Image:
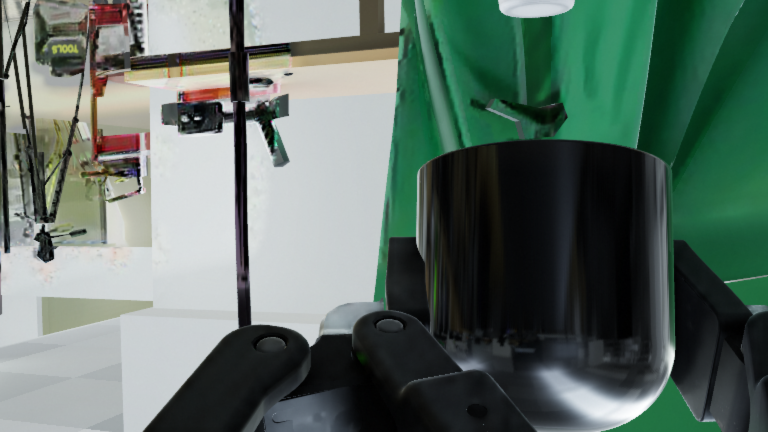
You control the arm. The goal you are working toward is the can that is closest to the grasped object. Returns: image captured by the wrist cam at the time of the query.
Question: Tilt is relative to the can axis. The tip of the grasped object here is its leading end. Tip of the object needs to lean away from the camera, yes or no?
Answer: No
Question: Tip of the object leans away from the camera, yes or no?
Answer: Yes
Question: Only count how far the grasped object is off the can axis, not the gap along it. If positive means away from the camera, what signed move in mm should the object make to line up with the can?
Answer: -2.8 mm
